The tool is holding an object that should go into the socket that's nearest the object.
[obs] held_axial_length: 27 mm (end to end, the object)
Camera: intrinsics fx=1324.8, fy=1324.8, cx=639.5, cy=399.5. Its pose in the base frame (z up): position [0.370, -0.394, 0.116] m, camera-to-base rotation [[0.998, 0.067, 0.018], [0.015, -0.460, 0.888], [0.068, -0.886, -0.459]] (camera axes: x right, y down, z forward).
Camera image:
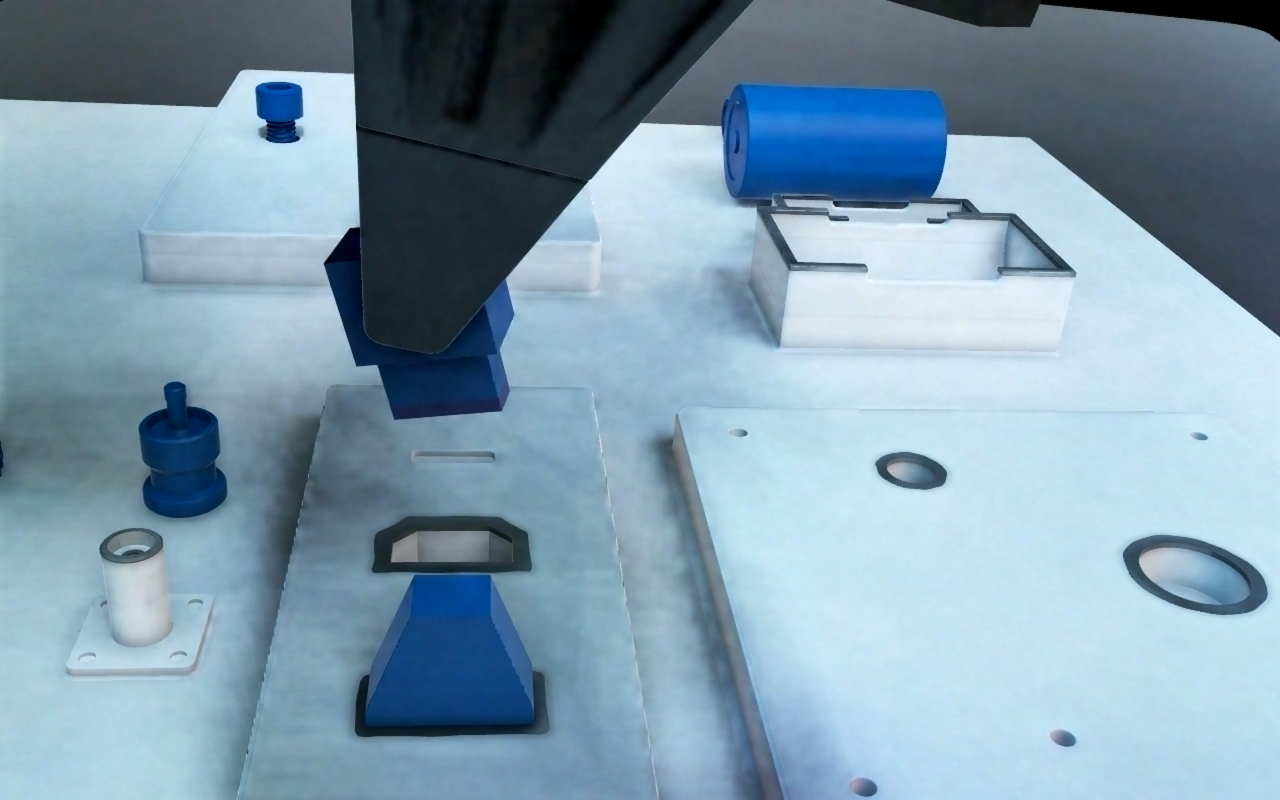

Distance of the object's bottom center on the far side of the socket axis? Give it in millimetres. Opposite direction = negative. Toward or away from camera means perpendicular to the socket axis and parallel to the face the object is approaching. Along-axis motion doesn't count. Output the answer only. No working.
2.1
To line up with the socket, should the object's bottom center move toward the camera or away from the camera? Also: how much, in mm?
toward, 2.1 mm
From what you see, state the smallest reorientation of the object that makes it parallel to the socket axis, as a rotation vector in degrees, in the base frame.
[-3, 14, 0]
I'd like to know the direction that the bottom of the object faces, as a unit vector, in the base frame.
[0.23, 0.06, -0.97]
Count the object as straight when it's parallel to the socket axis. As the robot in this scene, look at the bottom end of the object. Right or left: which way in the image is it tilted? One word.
right
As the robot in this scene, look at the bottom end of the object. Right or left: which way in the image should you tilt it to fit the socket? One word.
left
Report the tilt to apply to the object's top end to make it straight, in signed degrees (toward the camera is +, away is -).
-2°
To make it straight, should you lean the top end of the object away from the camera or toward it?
away
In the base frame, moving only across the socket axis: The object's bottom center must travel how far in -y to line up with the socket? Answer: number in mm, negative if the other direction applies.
2.1
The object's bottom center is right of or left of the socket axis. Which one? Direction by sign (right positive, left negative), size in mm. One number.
0.0
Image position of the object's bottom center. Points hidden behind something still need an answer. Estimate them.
[453, 401]
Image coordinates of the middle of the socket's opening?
[453, 543]
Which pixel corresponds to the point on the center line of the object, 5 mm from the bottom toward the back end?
[445, 372]
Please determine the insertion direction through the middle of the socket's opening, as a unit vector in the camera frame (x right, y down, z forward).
[-0.07, 0.89, 0.46]
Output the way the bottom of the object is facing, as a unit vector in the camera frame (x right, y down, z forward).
[0.17, 0.85, 0.50]
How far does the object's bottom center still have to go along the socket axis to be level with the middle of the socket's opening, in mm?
23.8 mm
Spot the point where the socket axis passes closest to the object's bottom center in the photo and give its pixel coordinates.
[453, 408]
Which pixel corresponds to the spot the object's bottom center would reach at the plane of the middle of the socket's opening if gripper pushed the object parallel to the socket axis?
[453, 536]
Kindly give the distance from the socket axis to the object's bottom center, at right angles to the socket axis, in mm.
2.1 mm
